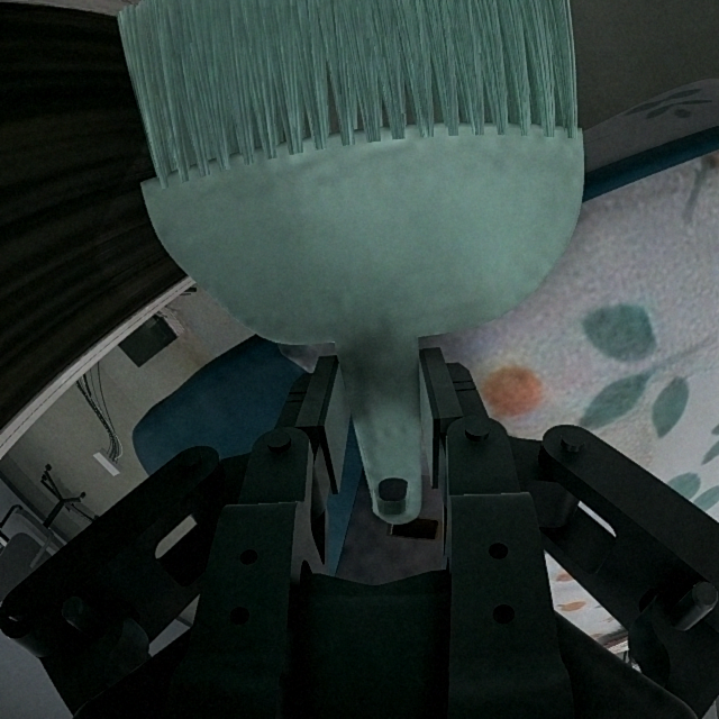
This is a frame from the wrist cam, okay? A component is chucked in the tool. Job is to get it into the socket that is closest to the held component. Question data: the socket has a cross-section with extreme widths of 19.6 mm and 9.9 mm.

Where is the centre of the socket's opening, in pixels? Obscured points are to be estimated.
[415, 527]

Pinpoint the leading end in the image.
[399, 517]

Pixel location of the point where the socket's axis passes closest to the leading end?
[417, 517]

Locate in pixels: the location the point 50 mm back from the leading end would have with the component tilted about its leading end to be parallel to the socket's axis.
[408, 429]

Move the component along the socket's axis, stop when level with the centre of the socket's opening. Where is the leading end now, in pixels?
[398, 528]

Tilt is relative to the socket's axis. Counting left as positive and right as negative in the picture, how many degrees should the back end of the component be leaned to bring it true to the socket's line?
-8°

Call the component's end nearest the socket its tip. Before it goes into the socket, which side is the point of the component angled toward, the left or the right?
It's angled toward the right.

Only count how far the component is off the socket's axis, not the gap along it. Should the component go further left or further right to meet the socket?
right

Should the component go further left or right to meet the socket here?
right

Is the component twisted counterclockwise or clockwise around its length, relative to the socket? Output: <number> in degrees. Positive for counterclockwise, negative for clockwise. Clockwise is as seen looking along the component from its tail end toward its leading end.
+7

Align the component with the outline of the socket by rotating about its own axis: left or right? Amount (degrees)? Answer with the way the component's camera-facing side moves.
Left, 7°

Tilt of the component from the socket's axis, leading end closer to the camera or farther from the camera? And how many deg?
Closer, 4°

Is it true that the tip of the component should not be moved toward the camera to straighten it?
Yes
